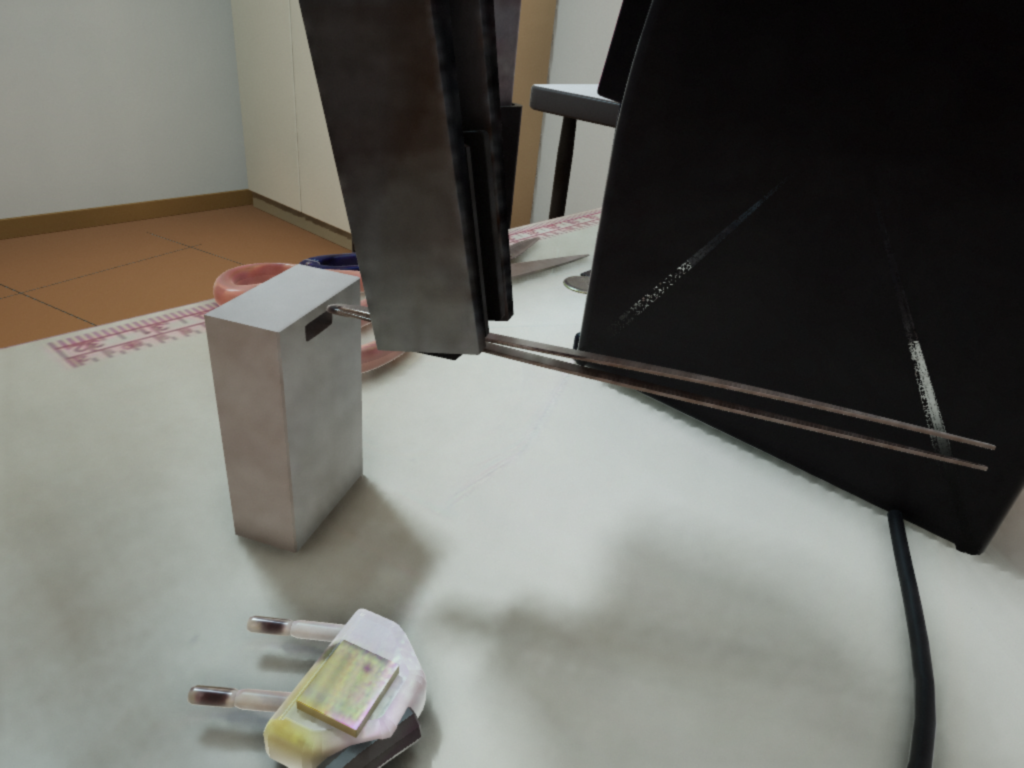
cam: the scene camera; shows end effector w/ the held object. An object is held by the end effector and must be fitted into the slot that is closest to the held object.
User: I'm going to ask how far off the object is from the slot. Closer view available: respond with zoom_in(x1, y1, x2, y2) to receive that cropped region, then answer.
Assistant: zoom_in(260, 240, 390, 370)
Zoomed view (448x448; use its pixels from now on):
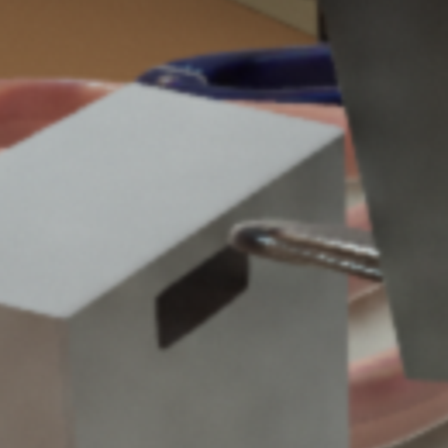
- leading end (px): [239, 227]
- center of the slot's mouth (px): [204, 291]
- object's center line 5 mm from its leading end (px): [305, 243]
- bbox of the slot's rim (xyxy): [154, 230, 250, 356]
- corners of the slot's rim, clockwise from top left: [154, 295], [248, 230], [250, 288], [158, 356]
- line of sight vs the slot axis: 61.8 deg
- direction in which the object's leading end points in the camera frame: [-0.96, -0.23, 0.18]
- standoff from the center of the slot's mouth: 2.8 mm
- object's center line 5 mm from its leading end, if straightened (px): [304, 242]
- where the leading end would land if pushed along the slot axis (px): [203, 219]
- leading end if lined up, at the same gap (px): [239, 300]
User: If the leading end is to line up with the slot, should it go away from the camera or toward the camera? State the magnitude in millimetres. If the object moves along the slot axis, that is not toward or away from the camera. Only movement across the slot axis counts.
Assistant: away, 2.3 mm
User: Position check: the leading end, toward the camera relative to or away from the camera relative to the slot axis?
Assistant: toward
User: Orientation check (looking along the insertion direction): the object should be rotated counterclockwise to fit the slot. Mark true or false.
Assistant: True
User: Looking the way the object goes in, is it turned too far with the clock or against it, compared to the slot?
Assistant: With it
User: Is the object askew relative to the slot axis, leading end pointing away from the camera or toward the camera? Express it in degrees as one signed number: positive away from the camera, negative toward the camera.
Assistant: -1.0
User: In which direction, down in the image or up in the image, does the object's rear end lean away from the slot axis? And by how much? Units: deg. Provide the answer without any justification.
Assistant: down, 0.1 deg
